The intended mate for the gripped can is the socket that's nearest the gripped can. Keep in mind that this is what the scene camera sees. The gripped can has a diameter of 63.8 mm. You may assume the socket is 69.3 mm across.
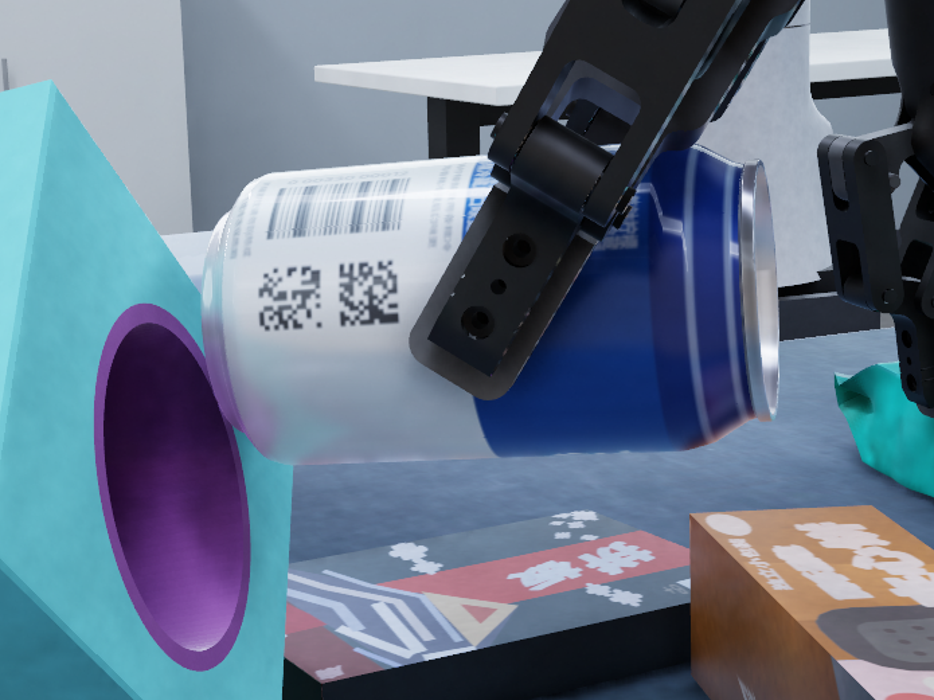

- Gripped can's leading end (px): (239, 322)
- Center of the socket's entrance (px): (178, 485)
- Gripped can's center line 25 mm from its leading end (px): (348, 315)
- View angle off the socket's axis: 67°
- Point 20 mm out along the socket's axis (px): (266, 469)
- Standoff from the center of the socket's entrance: 10.8 mm
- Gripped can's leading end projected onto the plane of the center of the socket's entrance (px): (194, 331)

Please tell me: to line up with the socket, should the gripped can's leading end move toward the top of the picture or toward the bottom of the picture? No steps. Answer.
Down

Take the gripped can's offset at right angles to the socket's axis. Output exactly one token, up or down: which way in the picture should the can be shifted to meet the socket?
down

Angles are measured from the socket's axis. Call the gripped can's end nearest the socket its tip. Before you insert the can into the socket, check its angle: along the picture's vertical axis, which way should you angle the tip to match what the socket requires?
Down

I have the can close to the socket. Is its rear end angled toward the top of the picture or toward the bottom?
Bottom

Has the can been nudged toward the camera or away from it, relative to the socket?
Away from it

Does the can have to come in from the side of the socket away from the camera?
Yes

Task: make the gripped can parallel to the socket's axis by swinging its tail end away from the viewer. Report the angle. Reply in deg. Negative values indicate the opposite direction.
0

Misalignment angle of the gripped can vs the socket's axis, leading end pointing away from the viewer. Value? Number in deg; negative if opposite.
0
